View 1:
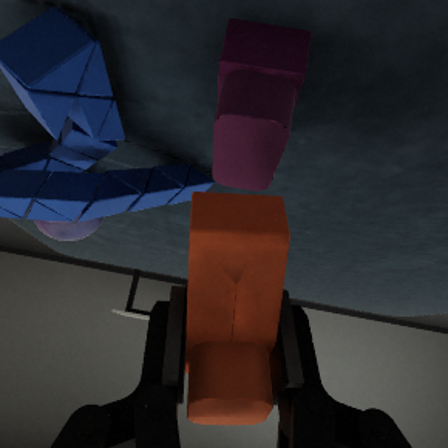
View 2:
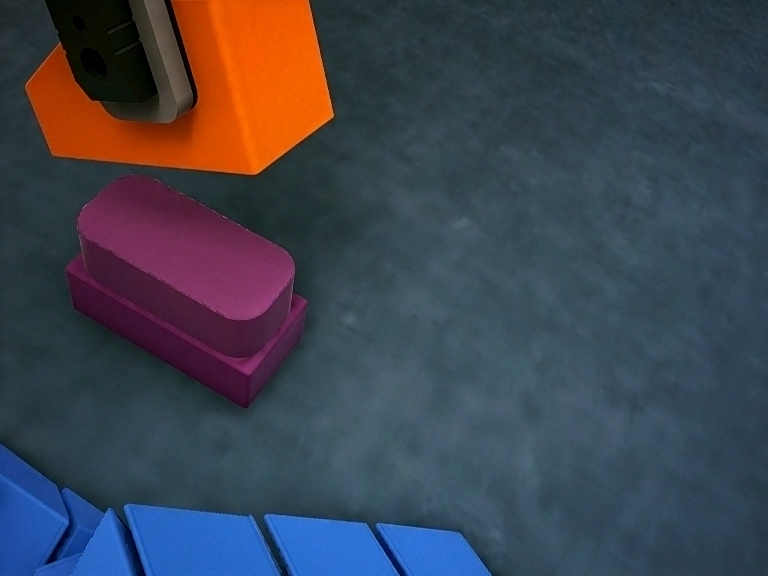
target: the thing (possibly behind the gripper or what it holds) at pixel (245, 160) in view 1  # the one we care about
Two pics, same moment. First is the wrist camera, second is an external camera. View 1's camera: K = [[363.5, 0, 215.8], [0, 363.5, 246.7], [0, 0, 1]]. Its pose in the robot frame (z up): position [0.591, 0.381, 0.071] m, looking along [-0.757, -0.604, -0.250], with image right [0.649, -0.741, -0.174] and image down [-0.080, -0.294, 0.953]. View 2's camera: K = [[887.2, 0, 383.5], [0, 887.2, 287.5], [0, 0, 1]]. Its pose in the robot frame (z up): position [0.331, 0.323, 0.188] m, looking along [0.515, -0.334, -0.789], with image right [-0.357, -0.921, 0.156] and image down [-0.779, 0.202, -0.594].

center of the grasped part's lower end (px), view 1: (228, 253)
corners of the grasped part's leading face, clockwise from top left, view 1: (191, 190), (283, 195), (255, 298), (189, 295)
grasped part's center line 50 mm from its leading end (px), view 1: (232, 376)
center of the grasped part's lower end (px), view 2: (189, 137)
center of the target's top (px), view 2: (186, 242)
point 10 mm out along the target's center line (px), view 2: (185, 218)
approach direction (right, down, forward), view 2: [-0.16, 0.59, 0.79]
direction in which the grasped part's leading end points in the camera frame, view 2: [0.17, 0.83, 0.53]
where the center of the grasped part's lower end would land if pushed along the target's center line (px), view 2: (192, 246)
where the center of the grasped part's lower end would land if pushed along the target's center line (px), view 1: (244, 162)
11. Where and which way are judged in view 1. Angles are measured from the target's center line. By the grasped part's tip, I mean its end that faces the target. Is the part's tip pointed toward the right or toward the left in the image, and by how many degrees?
Toward the left, 9°
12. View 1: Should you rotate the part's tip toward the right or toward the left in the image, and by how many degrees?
Toward the right, 9°
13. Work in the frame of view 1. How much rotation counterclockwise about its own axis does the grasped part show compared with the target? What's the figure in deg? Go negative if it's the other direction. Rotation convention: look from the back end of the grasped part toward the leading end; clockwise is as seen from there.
0
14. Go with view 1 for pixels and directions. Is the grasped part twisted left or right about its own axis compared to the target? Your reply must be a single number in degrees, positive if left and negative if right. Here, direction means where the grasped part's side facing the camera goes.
0
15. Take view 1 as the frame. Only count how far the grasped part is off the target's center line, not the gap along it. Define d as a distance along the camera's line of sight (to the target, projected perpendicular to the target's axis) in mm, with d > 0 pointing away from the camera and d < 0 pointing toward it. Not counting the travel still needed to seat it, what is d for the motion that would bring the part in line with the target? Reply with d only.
-2.0
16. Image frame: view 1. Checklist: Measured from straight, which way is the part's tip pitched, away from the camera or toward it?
The tip is pitched 26° away from the camera.
